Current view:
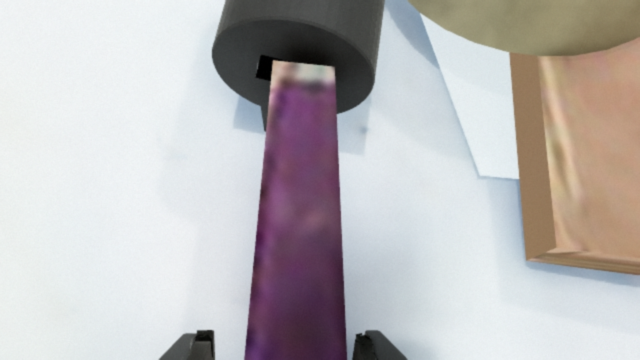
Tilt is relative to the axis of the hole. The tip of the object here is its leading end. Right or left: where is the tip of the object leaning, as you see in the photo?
left
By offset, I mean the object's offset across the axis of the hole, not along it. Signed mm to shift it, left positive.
2.3 mm
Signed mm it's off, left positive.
-2.3 mm
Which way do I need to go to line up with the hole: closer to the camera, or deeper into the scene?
Deeper into the scene.
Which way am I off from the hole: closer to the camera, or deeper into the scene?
Closer to the camera.
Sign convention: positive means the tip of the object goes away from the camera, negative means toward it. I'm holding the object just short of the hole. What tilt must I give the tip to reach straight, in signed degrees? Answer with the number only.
-2
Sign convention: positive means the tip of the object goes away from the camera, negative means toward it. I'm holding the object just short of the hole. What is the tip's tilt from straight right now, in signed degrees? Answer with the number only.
2
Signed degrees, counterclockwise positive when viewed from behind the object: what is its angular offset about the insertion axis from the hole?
+7
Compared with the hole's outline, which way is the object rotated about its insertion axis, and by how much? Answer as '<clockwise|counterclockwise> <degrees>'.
counterclockwise 7
